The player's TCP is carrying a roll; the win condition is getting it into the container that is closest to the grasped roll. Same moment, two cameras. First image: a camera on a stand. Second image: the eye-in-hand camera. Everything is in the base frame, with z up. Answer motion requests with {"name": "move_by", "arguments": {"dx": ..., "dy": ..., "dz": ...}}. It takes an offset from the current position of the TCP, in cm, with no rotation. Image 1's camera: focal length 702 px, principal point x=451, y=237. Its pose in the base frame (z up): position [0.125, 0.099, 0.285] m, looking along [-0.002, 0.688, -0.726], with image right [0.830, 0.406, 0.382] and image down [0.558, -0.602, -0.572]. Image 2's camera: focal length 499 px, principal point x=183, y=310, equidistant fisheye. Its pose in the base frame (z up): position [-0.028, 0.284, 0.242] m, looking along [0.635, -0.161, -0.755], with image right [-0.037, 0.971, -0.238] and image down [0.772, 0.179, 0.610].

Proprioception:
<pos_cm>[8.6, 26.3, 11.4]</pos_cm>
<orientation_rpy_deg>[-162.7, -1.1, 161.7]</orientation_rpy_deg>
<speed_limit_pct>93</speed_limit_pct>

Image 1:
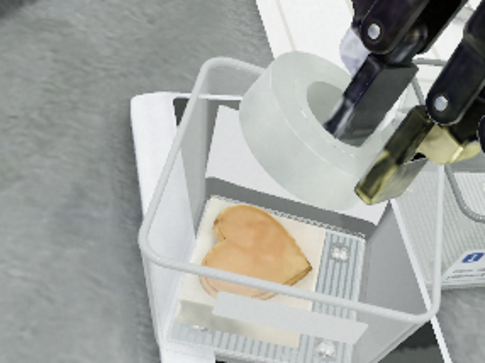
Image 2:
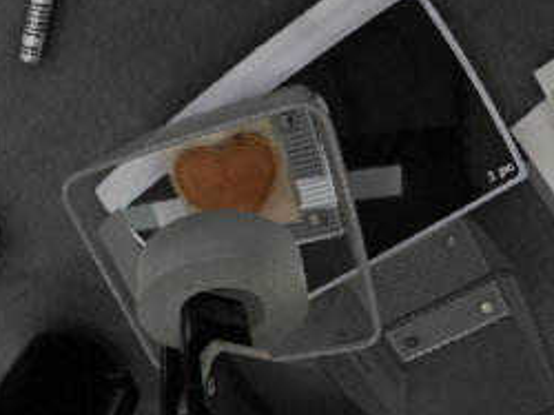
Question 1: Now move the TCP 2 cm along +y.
{"name": "move_by", "arguments": {"dx": 0.0, "dy": 2.0, "dz": 0.0}}

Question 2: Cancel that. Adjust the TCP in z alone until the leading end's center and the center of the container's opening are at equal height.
{"name": "move_by", "arguments": {"dx": 0.0, "dy": 0.0, "dz": -1.2}}
